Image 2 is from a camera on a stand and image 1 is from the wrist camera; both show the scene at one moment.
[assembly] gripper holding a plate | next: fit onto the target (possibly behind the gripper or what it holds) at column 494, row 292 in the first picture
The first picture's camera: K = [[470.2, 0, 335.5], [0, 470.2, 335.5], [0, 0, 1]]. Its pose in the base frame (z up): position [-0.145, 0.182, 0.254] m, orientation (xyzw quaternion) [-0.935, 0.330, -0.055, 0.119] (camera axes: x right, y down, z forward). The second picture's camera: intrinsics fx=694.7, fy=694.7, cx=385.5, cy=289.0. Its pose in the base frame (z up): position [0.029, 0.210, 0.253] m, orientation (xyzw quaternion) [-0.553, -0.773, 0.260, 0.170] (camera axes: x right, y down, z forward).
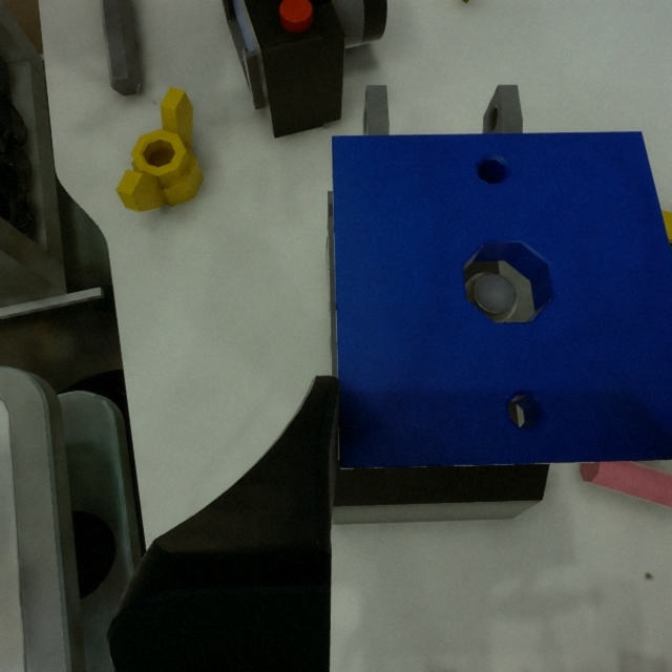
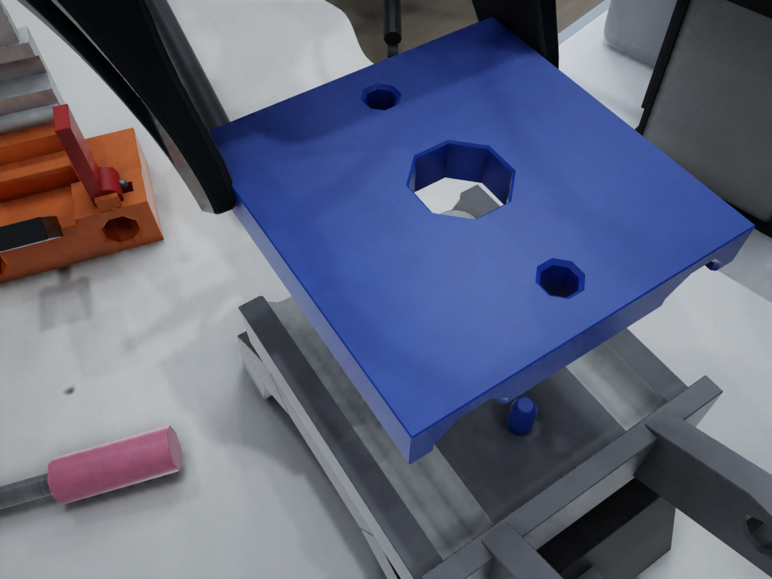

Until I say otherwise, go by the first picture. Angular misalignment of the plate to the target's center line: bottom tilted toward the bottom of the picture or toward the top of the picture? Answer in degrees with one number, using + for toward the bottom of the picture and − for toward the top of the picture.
1
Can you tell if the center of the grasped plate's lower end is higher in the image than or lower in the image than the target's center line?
Lower
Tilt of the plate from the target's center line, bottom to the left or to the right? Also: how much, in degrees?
1 deg right
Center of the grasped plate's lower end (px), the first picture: (492, 298)
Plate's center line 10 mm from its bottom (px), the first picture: (505, 284)
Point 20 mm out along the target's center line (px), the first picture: (523, 264)
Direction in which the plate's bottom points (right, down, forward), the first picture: [-0.01, 0.28, 0.96]
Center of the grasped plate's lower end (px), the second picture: (456, 214)
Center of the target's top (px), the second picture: (456, 228)
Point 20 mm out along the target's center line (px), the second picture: (462, 166)
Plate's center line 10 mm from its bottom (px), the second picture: (460, 185)
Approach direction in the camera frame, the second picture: [0.02, 0.59, 0.81]
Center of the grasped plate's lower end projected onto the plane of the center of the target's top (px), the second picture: (456, 219)
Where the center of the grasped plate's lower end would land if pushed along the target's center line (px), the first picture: (490, 300)
